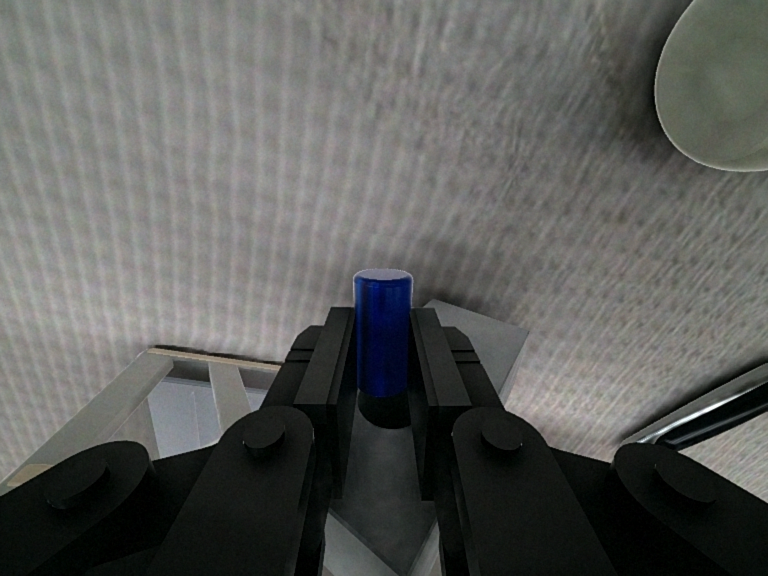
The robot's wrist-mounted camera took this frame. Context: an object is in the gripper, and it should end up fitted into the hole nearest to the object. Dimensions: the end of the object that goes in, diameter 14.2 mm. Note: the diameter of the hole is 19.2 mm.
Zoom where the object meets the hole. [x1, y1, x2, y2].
[270, 240, 500, 470]
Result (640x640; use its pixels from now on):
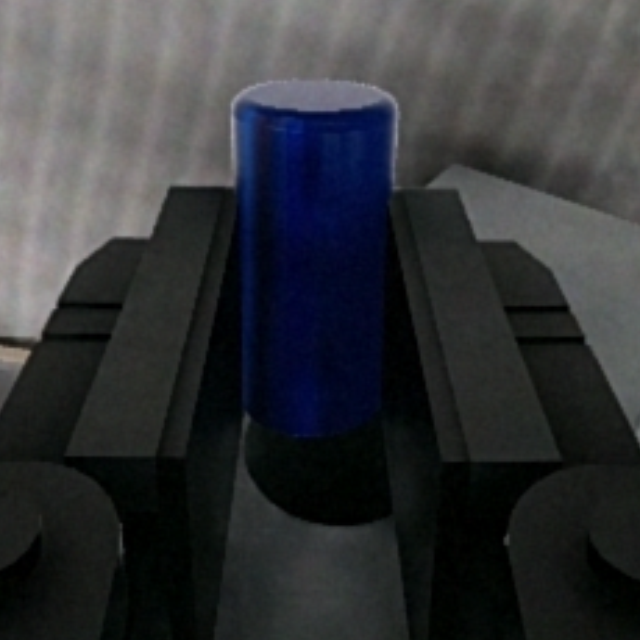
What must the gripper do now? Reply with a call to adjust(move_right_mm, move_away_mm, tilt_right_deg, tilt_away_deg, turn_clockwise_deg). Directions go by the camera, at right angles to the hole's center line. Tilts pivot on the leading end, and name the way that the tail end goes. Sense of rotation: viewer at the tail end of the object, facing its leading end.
adjust(2.9, 0.4, 1, -11, 0)
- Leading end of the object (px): (311, 394)
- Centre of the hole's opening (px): (337, 444)
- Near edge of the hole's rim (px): (335, 526)
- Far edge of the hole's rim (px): (339, 377)
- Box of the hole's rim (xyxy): [242, 377, 431, 526]
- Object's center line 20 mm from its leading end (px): (313, 202)
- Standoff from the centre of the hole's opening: 7.1 mm
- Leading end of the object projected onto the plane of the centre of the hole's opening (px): (309, 446)
